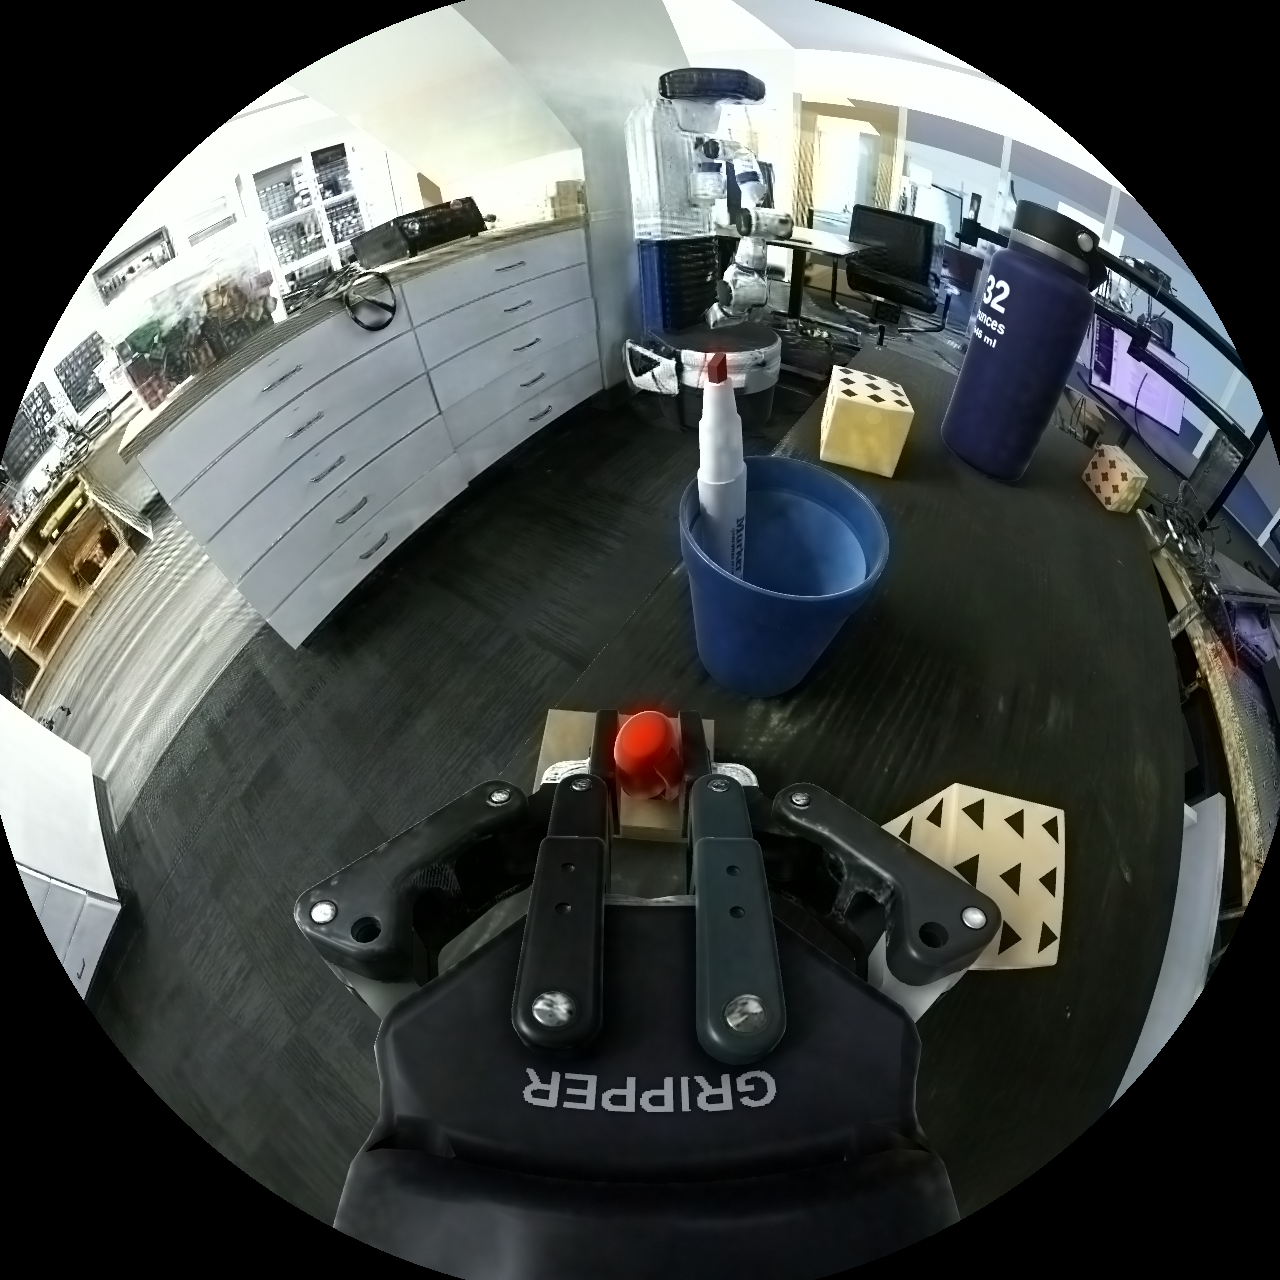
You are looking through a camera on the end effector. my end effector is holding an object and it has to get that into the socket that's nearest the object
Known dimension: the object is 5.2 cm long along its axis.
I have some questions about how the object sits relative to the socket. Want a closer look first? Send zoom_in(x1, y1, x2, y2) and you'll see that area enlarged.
zoom_in(560, 640, 780, 860)
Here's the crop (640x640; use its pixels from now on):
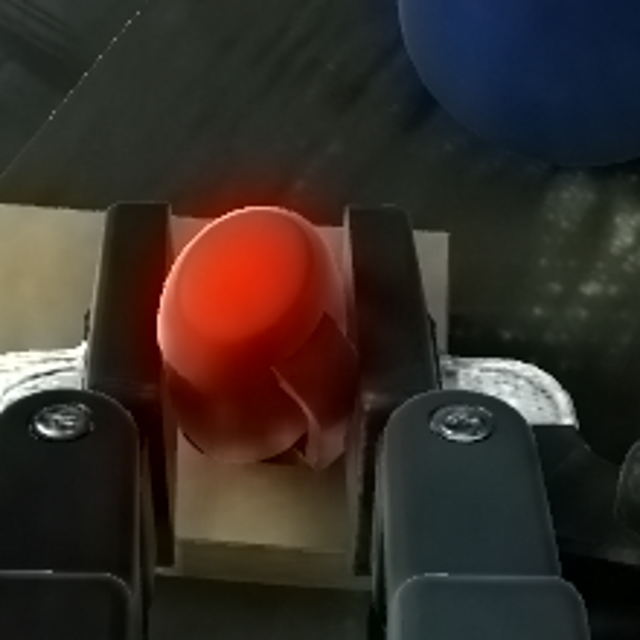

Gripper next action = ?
Swing the object's tail end 6 degrees away from the camera, pivoting on its leading end. Move the object 2.0 mm away from the camera. Then guide it straight in.
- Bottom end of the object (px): x=271, y=395
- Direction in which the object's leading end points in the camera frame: [0.05, 0.46, 0.89]
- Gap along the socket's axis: 2.6 mm
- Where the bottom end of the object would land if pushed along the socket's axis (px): x=272, y=401
